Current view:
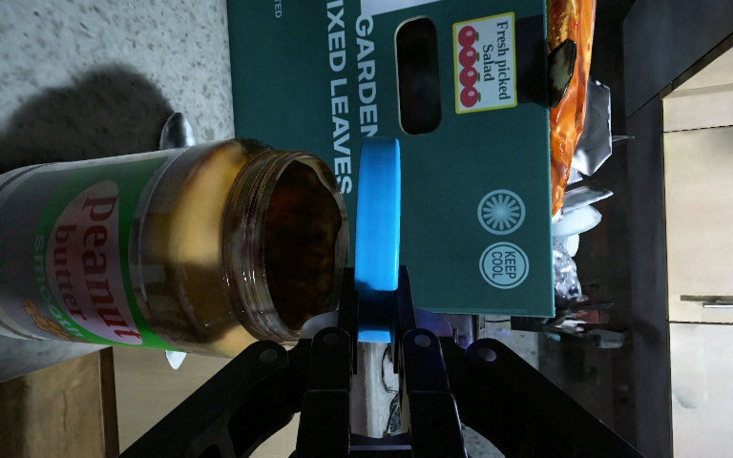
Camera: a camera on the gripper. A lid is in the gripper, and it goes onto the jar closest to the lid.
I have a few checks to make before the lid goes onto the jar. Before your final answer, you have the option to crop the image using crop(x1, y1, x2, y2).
crop(120, 70, 480, 430)
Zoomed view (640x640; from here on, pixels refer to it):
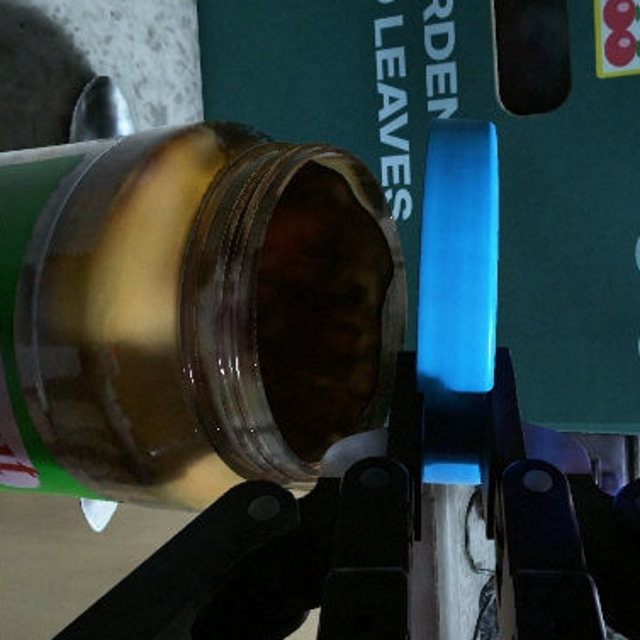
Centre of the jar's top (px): [345, 308]
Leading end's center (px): [427, 298]

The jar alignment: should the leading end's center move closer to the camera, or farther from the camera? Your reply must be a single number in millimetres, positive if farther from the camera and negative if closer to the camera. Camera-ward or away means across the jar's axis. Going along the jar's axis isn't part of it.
-11
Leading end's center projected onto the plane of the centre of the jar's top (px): [363, 300]

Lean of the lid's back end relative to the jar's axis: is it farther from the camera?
Yes

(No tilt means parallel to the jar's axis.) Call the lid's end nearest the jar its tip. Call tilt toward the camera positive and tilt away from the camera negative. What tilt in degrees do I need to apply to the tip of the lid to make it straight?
-18°
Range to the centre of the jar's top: 19.0 cm
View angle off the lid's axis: 87°
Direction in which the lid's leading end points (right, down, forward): [-1.00, -0.03, 0.03]
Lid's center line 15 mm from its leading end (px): [483, 300]
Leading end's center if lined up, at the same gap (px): [412, 307]

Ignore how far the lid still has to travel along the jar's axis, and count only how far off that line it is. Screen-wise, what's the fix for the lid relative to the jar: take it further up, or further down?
Take it further down on the screen.

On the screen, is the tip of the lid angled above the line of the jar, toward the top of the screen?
Yes

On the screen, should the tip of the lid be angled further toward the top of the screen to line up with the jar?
No
